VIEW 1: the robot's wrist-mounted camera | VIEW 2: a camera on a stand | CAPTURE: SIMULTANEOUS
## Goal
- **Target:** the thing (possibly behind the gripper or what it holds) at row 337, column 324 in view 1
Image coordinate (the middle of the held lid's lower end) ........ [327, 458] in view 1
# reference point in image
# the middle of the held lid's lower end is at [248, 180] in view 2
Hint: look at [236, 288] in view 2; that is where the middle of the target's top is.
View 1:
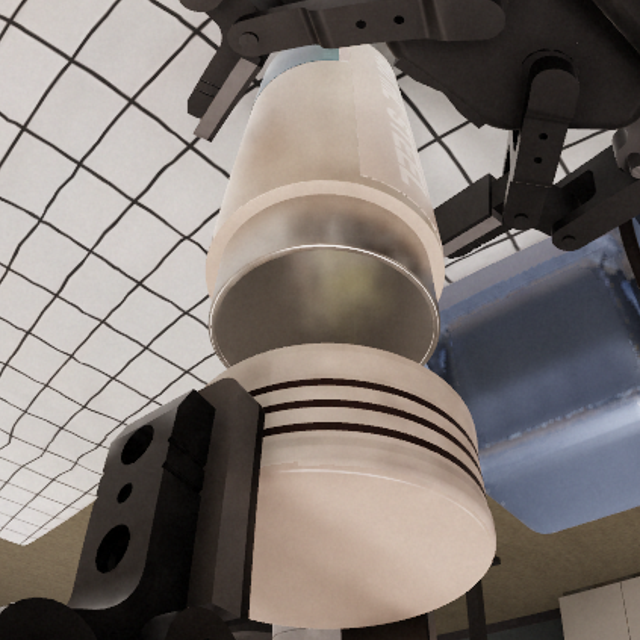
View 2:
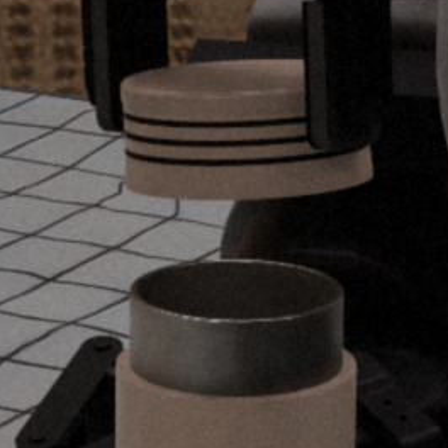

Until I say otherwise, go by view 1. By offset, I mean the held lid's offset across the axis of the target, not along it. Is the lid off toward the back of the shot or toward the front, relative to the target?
Toward the back
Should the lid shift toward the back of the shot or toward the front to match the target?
Toward the front
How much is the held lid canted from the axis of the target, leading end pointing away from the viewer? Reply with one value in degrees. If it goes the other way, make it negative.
7
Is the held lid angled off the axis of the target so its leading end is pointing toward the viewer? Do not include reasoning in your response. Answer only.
no
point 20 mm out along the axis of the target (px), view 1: [323, 403]
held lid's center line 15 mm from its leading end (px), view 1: [327, 517]
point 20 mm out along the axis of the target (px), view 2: [237, 213]
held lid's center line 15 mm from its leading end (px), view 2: [246, 121]
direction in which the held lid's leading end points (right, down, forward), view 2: [0.04, 0.99, 0.16]
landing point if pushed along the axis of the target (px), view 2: [248, 294]
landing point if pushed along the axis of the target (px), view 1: [328, 352]
